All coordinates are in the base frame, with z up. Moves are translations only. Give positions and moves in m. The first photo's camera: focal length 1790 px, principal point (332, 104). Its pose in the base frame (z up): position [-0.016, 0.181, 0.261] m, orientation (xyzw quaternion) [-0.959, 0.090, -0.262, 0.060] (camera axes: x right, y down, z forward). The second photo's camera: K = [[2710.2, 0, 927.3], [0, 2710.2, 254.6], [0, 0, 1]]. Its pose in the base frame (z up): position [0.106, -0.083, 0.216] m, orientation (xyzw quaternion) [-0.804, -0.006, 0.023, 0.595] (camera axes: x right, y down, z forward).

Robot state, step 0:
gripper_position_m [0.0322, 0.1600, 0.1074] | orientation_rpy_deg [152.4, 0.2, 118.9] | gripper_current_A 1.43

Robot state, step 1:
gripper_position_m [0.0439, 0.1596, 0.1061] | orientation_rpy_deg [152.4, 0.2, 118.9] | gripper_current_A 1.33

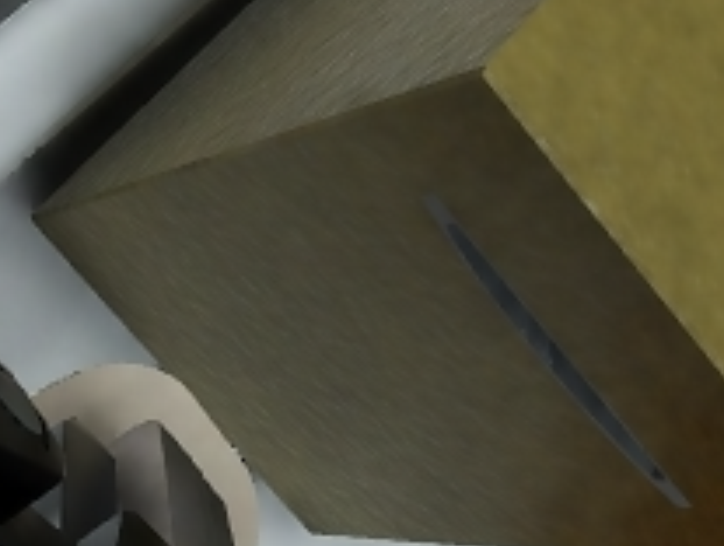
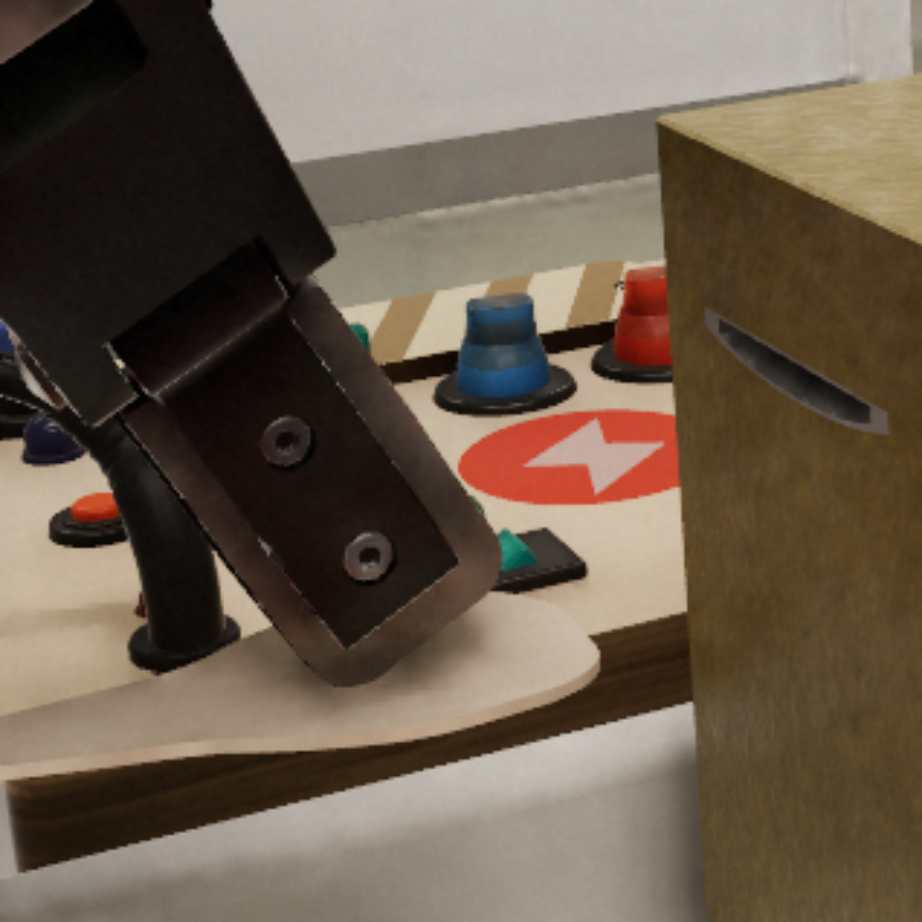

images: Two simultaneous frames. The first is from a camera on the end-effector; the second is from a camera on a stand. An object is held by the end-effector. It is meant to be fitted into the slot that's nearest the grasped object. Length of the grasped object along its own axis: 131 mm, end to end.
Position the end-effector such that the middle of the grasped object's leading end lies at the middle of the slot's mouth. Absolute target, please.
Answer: [0.0660, 0.1607, 0.1329]
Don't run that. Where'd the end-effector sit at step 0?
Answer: [0.0322, 0.1600, 0.1074]
